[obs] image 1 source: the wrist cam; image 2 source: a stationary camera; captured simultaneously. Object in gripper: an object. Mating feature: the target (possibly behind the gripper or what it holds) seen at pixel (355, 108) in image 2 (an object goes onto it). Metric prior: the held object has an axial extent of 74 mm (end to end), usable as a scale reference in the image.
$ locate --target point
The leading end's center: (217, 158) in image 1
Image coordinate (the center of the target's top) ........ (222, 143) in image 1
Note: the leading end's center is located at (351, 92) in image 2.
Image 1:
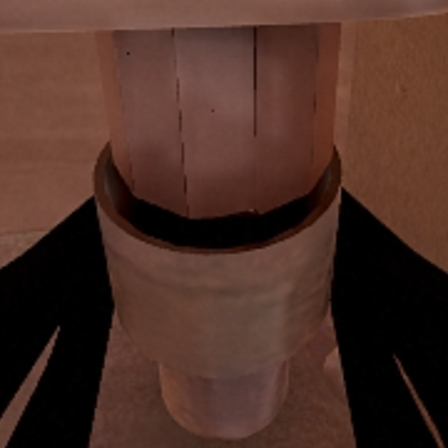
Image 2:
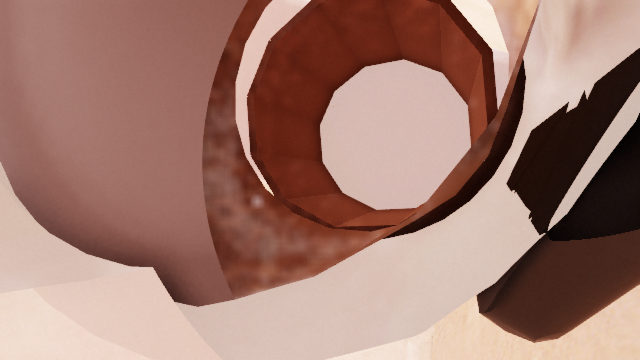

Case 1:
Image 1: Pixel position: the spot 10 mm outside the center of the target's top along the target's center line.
(224, 186)
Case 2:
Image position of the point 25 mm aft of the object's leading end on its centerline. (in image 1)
(220, 253)
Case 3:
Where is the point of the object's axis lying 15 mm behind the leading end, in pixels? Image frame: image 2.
(311, 64)
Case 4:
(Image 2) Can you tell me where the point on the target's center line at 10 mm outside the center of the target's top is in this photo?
(335, 93)
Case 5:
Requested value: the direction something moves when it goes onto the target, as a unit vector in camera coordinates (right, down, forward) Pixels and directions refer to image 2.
[0.35, 0.00, 0.94]
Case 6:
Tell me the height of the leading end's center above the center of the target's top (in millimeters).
2.0
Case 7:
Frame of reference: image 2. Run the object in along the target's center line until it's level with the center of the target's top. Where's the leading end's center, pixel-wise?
(355, 95)
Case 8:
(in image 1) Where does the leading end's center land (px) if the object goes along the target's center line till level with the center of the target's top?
(217, 149)
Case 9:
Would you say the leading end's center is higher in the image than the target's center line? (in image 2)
Yes
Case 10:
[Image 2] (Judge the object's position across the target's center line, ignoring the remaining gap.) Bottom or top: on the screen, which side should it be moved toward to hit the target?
bottom
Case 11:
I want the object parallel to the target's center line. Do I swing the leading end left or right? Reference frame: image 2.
Left
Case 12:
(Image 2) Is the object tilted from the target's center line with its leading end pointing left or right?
Right
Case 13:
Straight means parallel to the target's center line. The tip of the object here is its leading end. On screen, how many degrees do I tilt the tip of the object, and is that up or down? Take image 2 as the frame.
2°, down
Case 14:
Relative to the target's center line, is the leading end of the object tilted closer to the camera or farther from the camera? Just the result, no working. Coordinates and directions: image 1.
Closer
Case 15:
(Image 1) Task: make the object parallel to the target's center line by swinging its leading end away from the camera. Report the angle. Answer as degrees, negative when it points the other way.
2
